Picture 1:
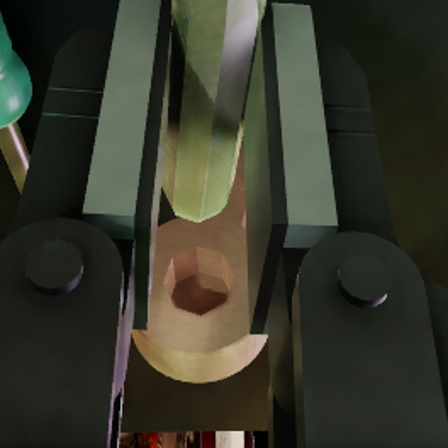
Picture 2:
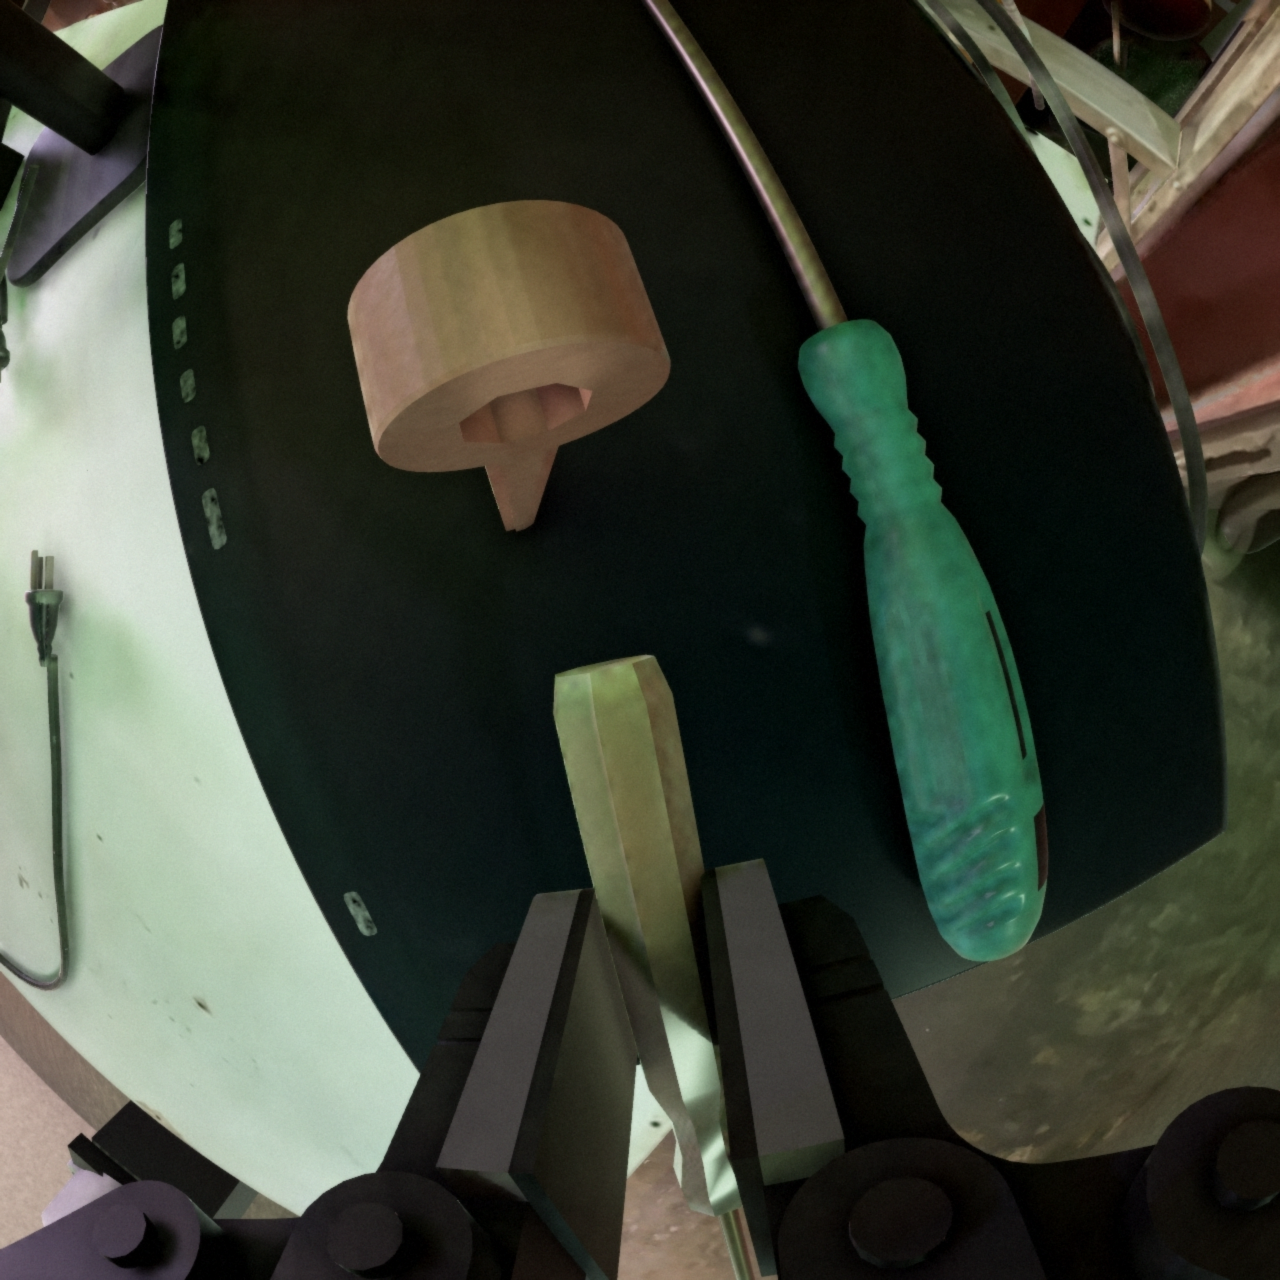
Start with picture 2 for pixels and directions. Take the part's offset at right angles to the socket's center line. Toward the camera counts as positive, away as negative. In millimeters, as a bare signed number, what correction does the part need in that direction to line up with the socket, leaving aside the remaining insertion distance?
4
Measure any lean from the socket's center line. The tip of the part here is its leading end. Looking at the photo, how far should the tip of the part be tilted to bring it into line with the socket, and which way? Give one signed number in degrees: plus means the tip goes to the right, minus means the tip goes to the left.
-6°
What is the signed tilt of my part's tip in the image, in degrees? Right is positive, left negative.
6°
